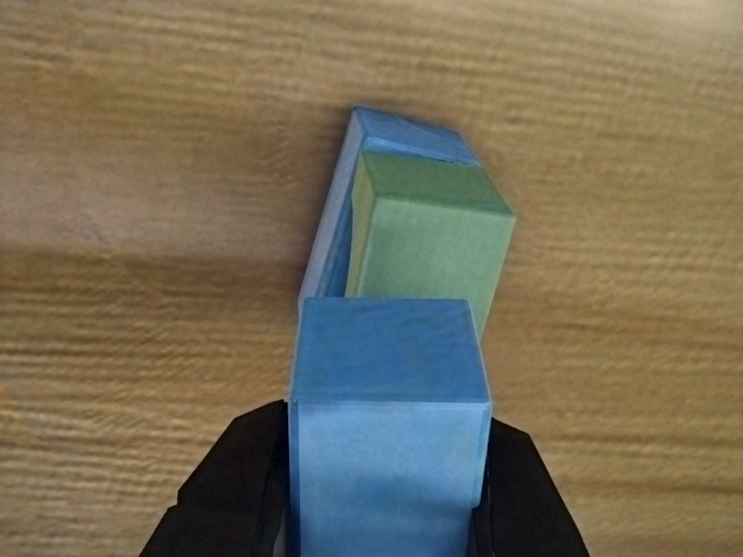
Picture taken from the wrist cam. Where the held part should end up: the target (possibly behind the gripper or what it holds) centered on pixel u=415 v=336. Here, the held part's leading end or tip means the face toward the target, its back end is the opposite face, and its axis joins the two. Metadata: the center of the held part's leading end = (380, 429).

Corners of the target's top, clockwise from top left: (375, 193), (520, 216), (449, 455), (322, 441)
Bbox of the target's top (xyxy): [322, 193, 520, 455]
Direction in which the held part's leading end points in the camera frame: [0.04, -0.49, 0.87]
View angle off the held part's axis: 40.1°
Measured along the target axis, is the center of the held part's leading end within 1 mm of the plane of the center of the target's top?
No
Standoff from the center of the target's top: 27.6 mm
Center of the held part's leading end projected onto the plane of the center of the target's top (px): (368, 353)
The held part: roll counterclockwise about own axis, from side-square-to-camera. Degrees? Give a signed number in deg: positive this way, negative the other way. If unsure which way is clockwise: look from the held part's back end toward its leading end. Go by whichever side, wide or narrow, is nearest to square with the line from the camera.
-0.3
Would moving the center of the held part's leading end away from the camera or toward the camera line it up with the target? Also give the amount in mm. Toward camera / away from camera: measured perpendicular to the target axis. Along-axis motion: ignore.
Toward, 2.0 mm
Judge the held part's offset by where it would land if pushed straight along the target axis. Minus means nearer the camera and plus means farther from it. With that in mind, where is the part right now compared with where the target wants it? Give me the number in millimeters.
+2.0 mm
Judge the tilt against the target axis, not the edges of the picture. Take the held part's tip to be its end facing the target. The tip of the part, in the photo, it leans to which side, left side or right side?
right
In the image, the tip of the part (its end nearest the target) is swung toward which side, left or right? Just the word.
right
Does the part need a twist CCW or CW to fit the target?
It needs a 9.6° twist CW.
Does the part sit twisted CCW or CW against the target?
It sits twisted 9.6° CCW.
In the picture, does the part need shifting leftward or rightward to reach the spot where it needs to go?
It needs shifting rightward.
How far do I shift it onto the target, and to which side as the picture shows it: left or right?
10.7 mm to the right
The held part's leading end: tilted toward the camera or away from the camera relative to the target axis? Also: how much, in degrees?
Toward, 2.0°
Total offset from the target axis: 10.9 mm
